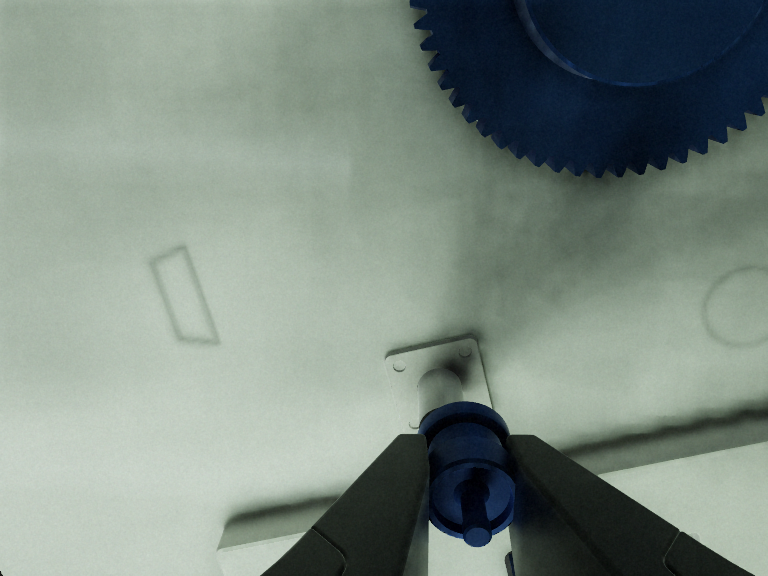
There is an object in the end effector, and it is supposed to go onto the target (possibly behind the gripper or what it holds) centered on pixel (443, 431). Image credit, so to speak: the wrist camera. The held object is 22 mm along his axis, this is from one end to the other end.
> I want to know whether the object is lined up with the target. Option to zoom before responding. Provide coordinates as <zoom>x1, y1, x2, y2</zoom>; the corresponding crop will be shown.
<zoom>340, 350, 550, 560</zoom>
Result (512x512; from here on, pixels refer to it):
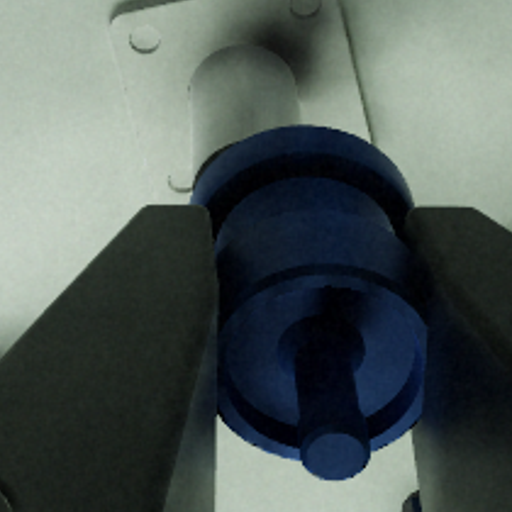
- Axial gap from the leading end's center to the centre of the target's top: 6.5 mm
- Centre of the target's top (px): [253, 198]
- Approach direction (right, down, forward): [0.03, -0.33, 0.94]
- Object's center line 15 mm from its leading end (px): [320, 366]
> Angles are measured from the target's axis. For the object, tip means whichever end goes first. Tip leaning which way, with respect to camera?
Toward the camera.
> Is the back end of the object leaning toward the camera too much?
No
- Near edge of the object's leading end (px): [288, 120]
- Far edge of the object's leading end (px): [311, 316]
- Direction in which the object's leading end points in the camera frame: [0.02, -0.35, 0.94]
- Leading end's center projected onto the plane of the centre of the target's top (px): [292, 170]
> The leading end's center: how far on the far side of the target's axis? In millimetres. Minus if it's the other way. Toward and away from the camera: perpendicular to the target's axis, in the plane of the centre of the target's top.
-1.8
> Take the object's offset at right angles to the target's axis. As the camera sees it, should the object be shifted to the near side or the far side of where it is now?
the far side
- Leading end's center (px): [300, 220]
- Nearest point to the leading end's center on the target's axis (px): [258, 249]
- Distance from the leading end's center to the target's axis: 3.4 mm
